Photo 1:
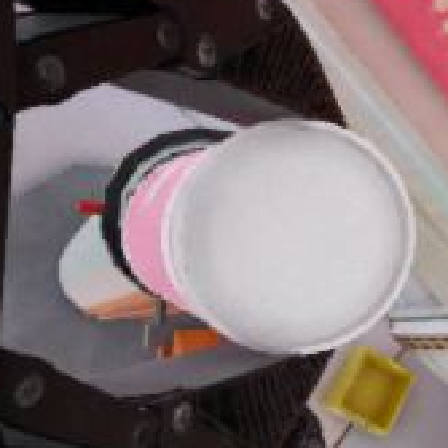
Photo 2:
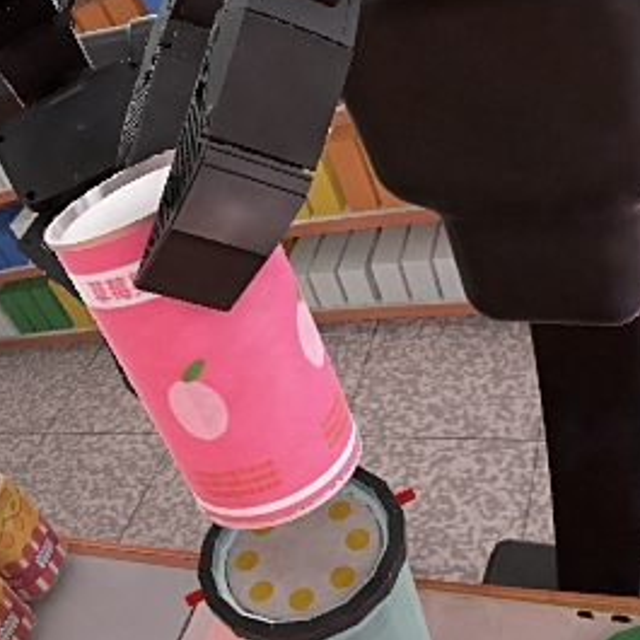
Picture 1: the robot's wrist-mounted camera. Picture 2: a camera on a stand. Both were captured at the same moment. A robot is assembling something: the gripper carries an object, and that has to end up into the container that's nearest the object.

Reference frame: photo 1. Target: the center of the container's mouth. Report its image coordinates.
[212, 216]
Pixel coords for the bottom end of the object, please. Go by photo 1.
[215, 231]
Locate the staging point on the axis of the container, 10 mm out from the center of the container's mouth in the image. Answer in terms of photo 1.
[218, 213]
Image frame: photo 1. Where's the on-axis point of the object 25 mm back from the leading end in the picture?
[231, 232]
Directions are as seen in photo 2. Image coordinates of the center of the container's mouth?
[297, 542]
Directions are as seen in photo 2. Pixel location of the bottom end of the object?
[276, 464]
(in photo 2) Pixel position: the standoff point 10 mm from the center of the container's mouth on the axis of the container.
[289, 525]
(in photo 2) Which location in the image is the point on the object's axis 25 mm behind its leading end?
[250, 407]
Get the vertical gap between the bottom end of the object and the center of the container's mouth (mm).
28.9
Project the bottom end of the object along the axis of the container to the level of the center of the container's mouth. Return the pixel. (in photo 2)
[301, 517]
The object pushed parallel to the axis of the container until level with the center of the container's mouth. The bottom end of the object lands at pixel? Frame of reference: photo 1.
[197, 239]
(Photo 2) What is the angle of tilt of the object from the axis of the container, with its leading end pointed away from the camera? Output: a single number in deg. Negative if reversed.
-7.9
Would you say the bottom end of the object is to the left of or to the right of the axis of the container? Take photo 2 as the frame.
right
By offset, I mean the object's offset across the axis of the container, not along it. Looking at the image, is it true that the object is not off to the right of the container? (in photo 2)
No
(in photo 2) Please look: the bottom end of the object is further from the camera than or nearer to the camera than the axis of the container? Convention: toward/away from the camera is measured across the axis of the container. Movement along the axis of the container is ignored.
further
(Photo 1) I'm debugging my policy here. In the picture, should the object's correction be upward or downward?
Upward
